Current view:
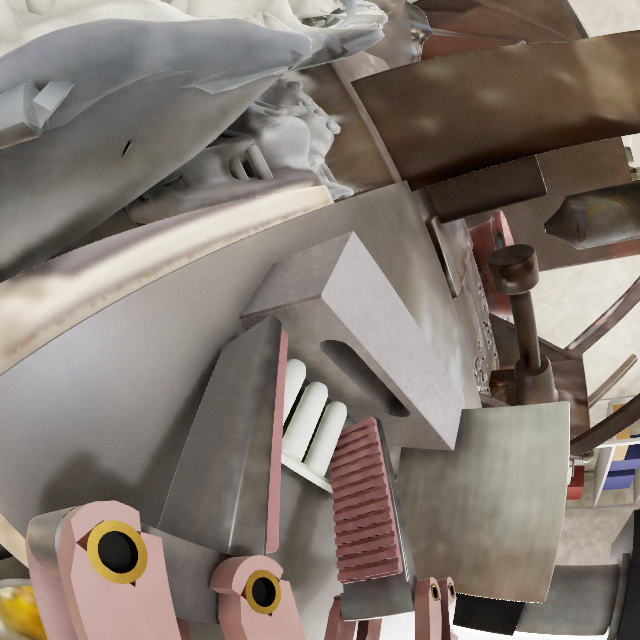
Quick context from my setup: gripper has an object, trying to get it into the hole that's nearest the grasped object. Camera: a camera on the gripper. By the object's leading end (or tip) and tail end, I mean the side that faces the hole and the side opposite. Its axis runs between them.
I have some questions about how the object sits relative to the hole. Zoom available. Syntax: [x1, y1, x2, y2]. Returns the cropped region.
[120, 220, 430, 530]
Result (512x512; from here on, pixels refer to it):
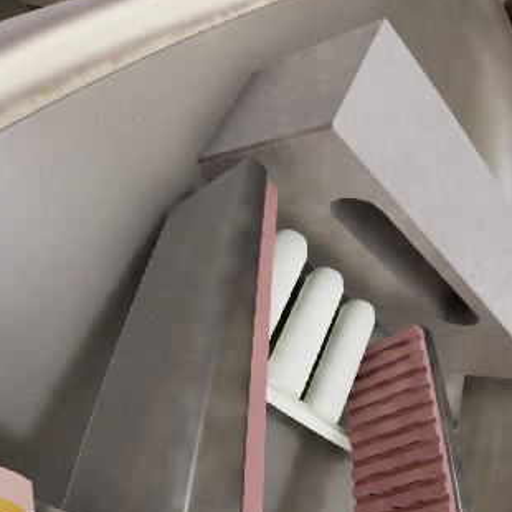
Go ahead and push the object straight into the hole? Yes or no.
No. Swing the object's tail end 6° farther from the camera, pivoting on its leading end. Move the object 20.8 mm right and 6.0 mm closer to the camera. Then guide it straight in.
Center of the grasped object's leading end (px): (311, 257)
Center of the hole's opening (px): (413, 272)
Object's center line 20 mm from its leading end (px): (274, 338)
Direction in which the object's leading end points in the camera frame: [0.34, -0.70, 0.62]
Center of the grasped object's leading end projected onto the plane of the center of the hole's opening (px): (315, 247)
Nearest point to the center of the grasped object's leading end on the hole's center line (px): (410, 282)
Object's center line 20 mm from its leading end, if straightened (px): (273, 341)
